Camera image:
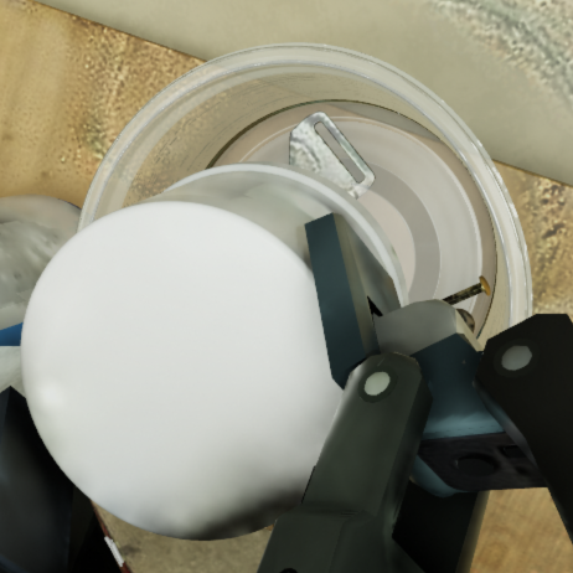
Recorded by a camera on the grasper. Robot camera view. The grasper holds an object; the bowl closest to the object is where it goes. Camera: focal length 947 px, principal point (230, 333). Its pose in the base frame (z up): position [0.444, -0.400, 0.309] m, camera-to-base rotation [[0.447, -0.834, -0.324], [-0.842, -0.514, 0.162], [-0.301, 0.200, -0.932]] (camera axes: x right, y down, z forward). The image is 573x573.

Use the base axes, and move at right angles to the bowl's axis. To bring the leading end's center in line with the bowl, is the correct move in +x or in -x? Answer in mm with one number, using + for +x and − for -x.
+5
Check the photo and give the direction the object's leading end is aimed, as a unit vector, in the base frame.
[0.02, 0.03, -1.00]
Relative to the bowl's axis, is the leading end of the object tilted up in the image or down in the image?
up
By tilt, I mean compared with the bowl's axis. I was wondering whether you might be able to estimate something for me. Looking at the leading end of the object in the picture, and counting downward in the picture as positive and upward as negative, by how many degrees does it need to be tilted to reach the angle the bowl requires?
+2°
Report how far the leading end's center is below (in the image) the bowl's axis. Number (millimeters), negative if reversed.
+3
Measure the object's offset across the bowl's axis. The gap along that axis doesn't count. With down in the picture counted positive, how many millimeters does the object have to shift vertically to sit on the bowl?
-3 mm
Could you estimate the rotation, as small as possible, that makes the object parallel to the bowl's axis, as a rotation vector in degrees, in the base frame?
[-2, 1, 0]
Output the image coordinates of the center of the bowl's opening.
(284, 292)
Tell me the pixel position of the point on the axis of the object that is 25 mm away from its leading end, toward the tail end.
(229, 335)
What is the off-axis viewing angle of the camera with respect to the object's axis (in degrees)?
19
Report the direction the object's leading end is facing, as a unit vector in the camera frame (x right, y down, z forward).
[0.28, -0.23, 0.93]
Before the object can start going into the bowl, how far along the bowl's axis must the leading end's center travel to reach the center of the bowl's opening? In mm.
9 mm
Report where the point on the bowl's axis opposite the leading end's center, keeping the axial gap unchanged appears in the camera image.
(275, 298)
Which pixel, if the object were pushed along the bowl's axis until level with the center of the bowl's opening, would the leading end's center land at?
(269, 304)
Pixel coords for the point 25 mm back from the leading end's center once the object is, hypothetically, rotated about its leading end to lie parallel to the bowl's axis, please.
(227, 332)
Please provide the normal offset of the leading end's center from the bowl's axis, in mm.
5
